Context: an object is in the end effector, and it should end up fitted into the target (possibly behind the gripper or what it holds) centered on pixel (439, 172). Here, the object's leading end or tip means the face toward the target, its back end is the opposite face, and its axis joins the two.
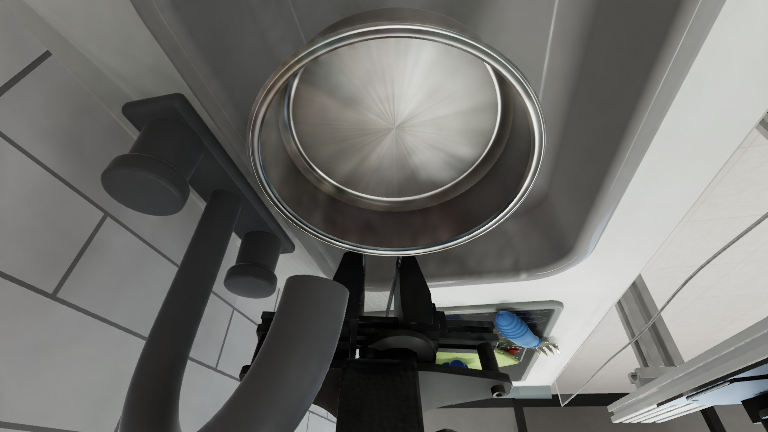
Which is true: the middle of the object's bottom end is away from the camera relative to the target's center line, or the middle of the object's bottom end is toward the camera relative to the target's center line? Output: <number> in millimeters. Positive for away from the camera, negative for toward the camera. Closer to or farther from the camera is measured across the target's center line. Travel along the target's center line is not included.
-31
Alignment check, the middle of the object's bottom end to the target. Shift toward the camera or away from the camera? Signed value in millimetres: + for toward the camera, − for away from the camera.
-31
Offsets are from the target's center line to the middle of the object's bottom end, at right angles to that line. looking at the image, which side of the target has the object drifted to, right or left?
left
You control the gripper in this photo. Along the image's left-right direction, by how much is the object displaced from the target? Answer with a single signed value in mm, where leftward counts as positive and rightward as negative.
+18 mm
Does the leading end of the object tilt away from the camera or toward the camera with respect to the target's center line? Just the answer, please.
Away
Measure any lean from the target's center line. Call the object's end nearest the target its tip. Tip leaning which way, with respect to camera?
Away from the camera.
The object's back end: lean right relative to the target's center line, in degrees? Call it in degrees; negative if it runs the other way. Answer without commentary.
1
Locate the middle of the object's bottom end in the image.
(394, 127)
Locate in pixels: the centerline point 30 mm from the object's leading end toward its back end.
(395, 179)
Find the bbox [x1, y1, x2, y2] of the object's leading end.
[284, 8, 505, 201]
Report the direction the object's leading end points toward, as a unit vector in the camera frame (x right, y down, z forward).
[0.01, -0.76, 0.65]
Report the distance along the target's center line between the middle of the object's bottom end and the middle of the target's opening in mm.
4 mm
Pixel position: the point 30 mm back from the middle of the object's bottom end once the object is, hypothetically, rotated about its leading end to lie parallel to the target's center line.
(394, 182)
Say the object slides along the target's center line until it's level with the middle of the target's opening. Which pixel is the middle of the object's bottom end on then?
(394, 121)
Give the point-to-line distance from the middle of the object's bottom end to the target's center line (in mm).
36 mm
